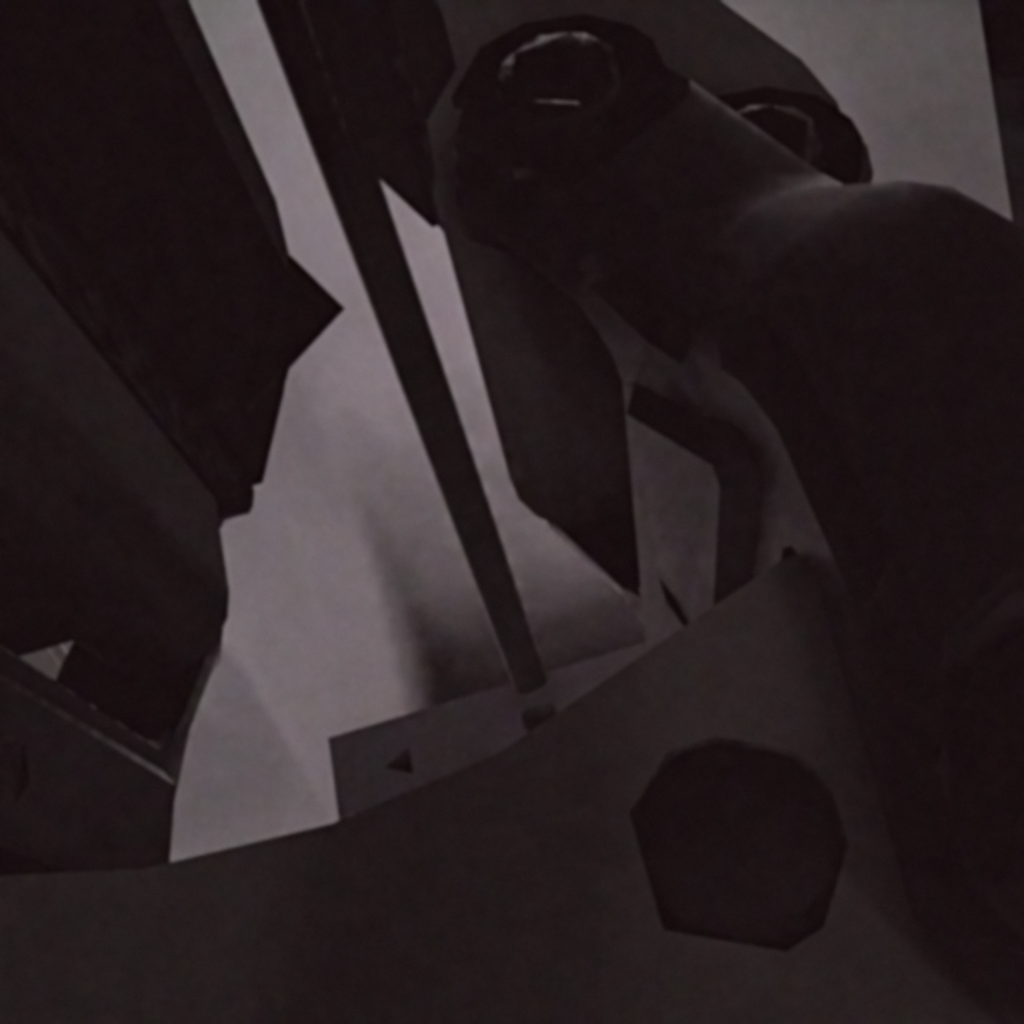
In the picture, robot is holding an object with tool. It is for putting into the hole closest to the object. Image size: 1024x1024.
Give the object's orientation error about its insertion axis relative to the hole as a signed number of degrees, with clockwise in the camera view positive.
-6°
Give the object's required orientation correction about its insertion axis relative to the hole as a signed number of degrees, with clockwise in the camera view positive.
6°
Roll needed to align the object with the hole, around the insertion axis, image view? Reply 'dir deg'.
cw 6
